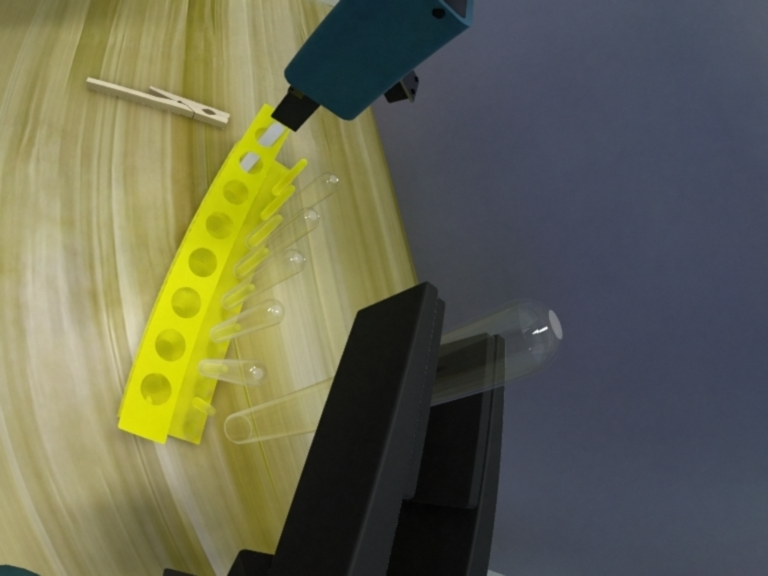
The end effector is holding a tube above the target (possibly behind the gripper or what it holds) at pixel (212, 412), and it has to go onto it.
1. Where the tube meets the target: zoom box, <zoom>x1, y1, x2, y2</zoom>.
<zoom>190, 360, 290, 460</zoom>
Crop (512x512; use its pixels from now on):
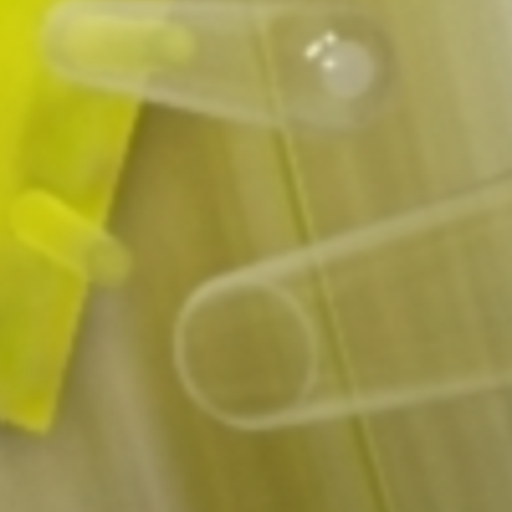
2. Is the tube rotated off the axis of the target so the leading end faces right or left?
left
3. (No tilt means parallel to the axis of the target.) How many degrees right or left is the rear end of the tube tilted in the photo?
5° right.
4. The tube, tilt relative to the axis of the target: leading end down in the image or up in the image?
down
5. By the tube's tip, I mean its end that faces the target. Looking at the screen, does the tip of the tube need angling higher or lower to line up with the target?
Higher
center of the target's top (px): [113, 266]
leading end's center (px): [247, 351]
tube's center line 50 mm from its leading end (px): [492, 289]
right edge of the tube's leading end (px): [320, 352]
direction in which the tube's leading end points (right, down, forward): [-0.67, 0.40, 0.62]
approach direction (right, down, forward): [-0.62, 0.20, 0.76]
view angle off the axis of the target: 13°
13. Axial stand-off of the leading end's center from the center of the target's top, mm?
Unclear when looking along the axis: probably 78 to 105 mm. A look from the side would help.
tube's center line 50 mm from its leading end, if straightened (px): [439, 454]
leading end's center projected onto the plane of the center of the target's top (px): [82, 253]
